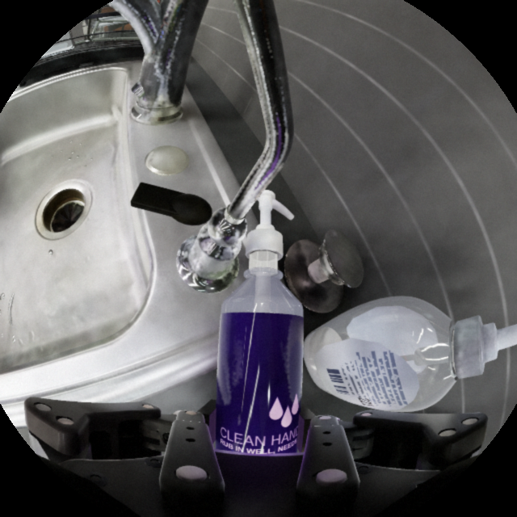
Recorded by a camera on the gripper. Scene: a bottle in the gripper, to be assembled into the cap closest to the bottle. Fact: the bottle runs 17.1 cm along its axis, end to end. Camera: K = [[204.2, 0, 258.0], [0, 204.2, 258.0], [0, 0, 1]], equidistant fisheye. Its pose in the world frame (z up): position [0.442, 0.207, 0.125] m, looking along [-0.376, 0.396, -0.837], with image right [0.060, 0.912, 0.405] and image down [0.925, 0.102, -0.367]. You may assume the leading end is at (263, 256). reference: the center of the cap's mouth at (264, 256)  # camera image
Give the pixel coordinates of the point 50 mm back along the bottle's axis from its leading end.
(260, 337)

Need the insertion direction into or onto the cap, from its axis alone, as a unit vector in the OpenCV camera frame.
[0.05, -0.93, 0.37]

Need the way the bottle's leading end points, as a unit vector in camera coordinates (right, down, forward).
[0.04, -0.92, 0.39]

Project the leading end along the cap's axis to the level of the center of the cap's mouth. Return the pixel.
(264, 254)

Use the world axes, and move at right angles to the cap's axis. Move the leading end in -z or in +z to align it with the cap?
-z

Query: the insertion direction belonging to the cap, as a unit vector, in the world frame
[-0.99, 0.10, 0.05]

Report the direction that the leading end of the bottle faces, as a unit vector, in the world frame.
[-0.99, 0.10, 0.03]
